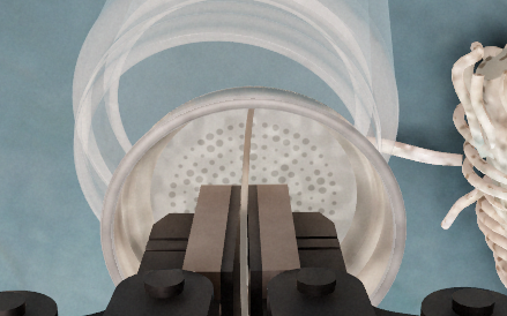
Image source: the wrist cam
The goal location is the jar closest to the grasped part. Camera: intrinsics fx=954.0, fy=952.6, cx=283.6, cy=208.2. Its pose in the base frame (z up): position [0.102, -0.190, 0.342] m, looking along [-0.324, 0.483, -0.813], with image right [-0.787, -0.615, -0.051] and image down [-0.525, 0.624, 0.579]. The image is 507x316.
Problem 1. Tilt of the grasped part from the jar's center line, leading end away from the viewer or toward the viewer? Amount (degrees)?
Away, 7.8 deg

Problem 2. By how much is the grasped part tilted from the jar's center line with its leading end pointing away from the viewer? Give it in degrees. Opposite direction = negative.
7.8

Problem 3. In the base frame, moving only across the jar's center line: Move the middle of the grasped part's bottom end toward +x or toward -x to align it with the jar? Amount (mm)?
+x, 5 mm

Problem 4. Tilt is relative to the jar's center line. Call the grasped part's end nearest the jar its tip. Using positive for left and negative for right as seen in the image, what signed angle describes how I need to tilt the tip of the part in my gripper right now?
-3.6°

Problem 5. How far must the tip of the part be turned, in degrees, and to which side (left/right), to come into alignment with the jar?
3.6 degrees, right

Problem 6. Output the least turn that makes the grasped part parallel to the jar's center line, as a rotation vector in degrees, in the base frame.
[-9, -1, 0]
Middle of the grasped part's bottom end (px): (253, 198)
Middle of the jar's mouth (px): (224, 170)
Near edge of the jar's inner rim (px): (243, 43)
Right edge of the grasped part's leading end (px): (368, 213)
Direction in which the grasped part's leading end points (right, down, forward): [-0.03, -0.47, 0.88]
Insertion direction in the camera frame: [0.05, -0.58, 0.81]
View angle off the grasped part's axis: 27.7 deg
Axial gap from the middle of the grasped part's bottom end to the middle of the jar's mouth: 8 mm
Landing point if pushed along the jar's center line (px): (257, 173)
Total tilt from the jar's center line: 8.6 deg
